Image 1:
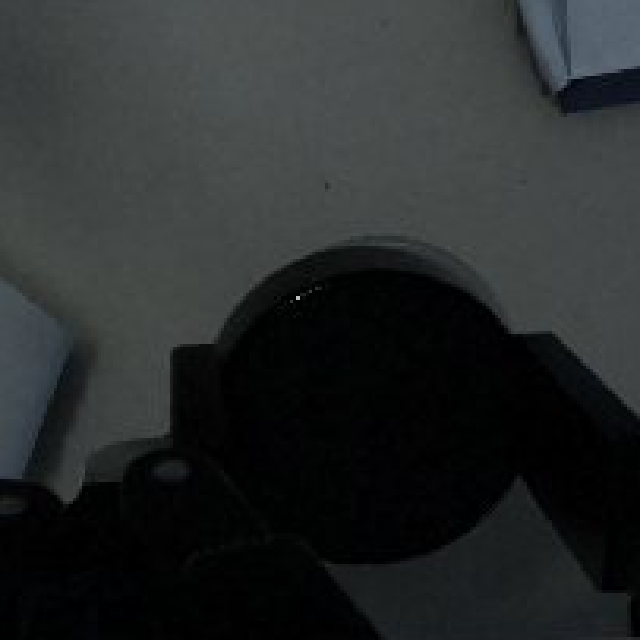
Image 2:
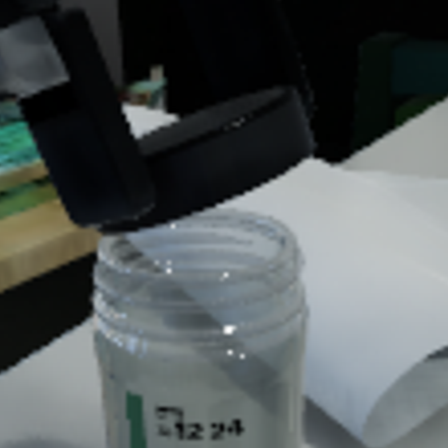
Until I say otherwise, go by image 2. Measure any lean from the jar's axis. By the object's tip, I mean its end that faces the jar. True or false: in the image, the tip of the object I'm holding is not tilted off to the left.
True
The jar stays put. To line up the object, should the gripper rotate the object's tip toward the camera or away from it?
Rotate the tip 8° away from the camera.
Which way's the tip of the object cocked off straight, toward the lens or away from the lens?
Toward
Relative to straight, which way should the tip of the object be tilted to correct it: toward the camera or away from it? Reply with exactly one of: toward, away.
away
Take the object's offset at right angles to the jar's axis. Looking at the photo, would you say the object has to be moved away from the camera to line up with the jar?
No
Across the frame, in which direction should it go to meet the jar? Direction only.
left
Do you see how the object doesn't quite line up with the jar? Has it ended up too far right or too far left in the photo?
It's ended up too far right.
